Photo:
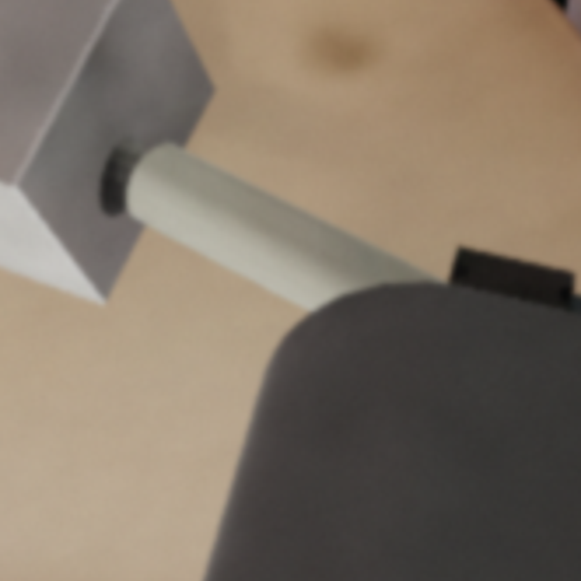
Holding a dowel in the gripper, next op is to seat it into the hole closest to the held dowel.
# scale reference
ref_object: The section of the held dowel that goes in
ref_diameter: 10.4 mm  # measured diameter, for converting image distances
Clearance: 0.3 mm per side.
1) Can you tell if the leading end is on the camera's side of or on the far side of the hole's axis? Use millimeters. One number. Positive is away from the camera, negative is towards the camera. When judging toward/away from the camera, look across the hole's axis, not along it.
-4.8
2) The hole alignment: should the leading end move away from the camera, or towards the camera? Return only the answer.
Away
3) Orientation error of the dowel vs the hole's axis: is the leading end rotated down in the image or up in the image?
Up
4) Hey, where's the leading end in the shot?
(146, 177)
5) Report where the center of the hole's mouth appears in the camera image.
(122, 175)
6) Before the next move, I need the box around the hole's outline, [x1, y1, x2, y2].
[99, 134, 144, 216]
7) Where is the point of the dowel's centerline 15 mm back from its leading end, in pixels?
(243, 227)
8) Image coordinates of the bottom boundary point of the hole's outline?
(109, 216)
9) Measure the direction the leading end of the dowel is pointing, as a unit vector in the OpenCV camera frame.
[-0.79, -0.43, 0.43]
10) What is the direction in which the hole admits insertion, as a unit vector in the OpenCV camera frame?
[-0.85, -0.29, 0.44]
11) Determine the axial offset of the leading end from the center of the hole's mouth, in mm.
5.8
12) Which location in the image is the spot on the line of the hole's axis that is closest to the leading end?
(160, 188)
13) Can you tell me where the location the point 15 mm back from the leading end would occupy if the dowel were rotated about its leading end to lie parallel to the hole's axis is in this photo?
(250, 211)
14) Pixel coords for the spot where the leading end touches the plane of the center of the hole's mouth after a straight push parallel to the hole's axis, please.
(108, 164)
